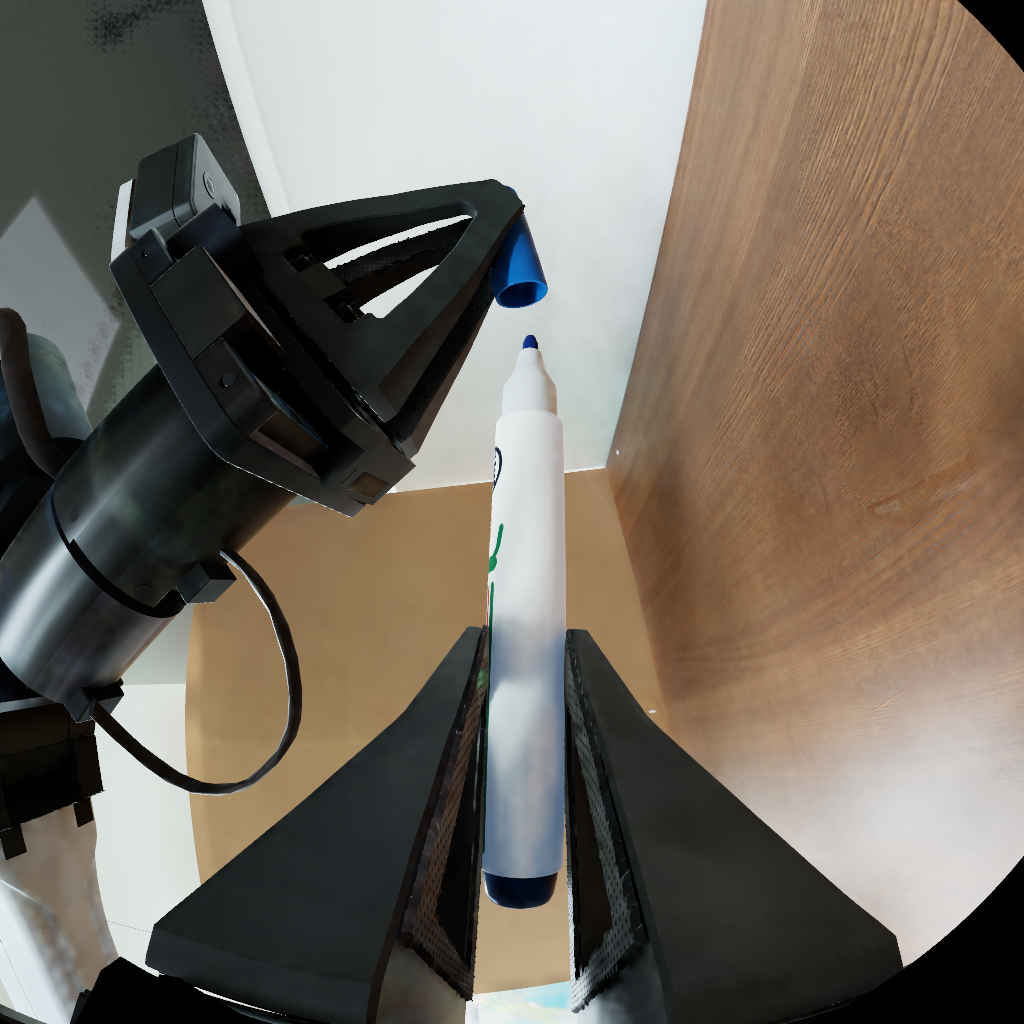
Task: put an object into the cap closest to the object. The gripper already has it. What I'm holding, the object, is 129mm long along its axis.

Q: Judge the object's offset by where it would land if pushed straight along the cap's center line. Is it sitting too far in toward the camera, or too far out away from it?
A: Too far in toward the camera
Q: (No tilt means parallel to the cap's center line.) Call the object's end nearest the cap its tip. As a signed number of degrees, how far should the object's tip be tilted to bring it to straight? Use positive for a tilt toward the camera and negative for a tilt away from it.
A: +17°
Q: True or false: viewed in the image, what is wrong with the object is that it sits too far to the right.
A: False
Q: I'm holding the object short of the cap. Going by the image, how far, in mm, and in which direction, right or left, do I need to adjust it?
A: 1 mm, right
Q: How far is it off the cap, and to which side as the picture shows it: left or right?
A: 1 mm to the left
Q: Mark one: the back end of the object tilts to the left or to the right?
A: left
